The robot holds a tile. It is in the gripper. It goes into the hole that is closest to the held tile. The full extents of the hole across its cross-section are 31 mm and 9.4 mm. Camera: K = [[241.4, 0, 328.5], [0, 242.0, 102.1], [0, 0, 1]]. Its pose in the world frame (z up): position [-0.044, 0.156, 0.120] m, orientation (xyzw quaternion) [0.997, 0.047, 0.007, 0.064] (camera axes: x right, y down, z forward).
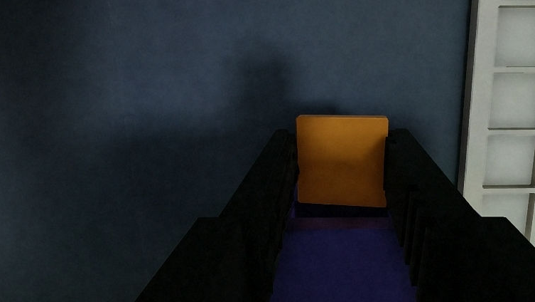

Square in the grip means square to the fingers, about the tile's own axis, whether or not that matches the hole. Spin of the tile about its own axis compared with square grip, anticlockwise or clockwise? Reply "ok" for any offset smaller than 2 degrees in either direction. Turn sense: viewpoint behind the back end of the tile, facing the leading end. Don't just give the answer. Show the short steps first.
Across its leading end, its midline runs from [299, 199] to [385, 204]
Square in the fingers, that would run from [298, 201] to [385, 201]
So it's rolled about 6° clockwise
Answer: Clockwise
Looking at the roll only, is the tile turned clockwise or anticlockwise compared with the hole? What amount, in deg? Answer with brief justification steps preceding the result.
Across its leading end, its midline runs from [299, 199] to [385, 204]
Matched to the hole, that would run from [298, 201] to [384, 201]
So it's rolled about 7° clockwise
Answer: 7 degrees clockwise
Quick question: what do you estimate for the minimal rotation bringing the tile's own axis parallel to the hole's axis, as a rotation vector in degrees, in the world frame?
[1, 0, 0]
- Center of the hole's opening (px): [342, 208]
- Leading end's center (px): [341, 201]
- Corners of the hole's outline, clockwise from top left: [294, 200], [388, 200], [396, 217], [290, 217]
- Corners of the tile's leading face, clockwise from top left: [301, 195], [384, 200], [386, 208], [297, 203]
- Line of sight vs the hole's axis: 59 degrees
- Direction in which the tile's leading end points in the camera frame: [0.01, 0.99, 0.12]
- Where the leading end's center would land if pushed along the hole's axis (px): [341, 211]
